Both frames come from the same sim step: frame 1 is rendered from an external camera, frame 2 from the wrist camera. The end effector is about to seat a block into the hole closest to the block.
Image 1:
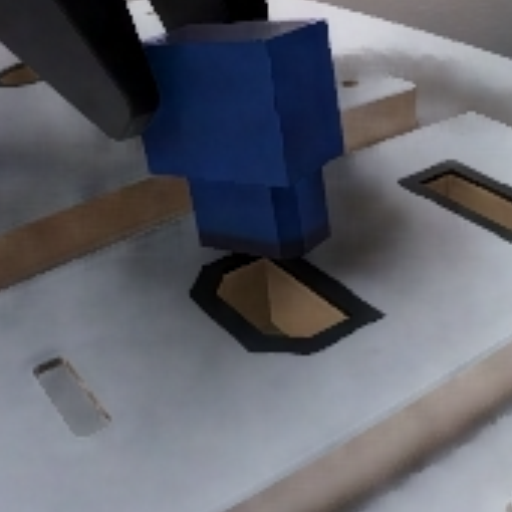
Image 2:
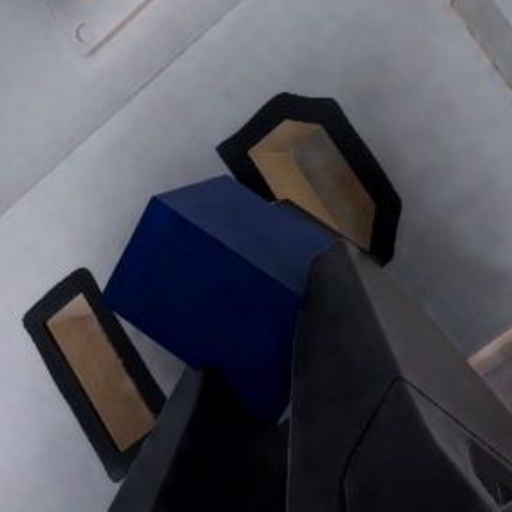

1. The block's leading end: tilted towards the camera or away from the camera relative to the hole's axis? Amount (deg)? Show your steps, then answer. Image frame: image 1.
Leading end at (258, 239)
20 mm back along its center line: (232, 86)
If it were straight, that would be at (243, 90)
The difference has a component of 7.1 px away from the camera
At about 2.89 px/mm, that's 7.1 / 2.89 = 2.5 mm
Its rear end leans asin(2.5 / 20) = 7° that way, so its leading end points towards the camera
Answer: 7° towards

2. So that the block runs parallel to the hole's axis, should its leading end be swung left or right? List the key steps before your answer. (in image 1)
Leading end at (258, 239)
20 mm back along its center line: (232, 86)
If it were straight, that would be at (243, 90)
The difference has a component of 11.3 px left
At about 8.7 px/mm, that's 11.3 / 8.7 = 1.3 mm
Its rear end leans asin(1.3 / 20) = 4° that way, so its leading end points right
Answer: left

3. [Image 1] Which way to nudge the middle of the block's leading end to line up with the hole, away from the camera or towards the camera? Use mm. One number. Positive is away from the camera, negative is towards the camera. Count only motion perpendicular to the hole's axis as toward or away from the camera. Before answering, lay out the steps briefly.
Image 1: leading end at (258, 239), hole at (273, 296)
Image 2: leading end at (317, 258), hole at (316, 190)
Let g be the gap along the axis, d the offset away from image 1's camera, and s the offset to the right in image 1
s ≈ -1.1 mm
In image 1 it looks 7.2 mm out along the axis: 0.82 g + 0.57 d = 7.2
In image 2 it looks 7.5 mm across the axis (down is positive): 1.0 d + 0.05 s = 7.5
Solving: g = 3.5 mm, d = 7.6 mm
Answer: -7.6

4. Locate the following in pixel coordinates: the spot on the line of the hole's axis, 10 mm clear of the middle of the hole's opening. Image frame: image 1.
(266, 224)

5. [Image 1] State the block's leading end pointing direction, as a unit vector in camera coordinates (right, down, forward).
[0.14, 0.86, 0.48]

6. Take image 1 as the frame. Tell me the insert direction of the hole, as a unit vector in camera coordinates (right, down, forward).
[0.07, 0.81, 0.59]

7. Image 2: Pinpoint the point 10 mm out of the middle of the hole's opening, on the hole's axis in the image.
(275, 192)

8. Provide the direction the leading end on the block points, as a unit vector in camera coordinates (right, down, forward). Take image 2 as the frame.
[0.32, -0.10, 0.94]

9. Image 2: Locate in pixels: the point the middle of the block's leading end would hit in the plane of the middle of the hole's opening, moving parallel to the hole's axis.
(330, 256)

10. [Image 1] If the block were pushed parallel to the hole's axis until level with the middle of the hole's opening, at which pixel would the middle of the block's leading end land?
(261, 263)

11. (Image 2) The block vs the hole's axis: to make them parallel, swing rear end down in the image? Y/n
no

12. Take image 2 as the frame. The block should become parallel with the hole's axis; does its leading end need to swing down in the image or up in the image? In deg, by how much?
7° down
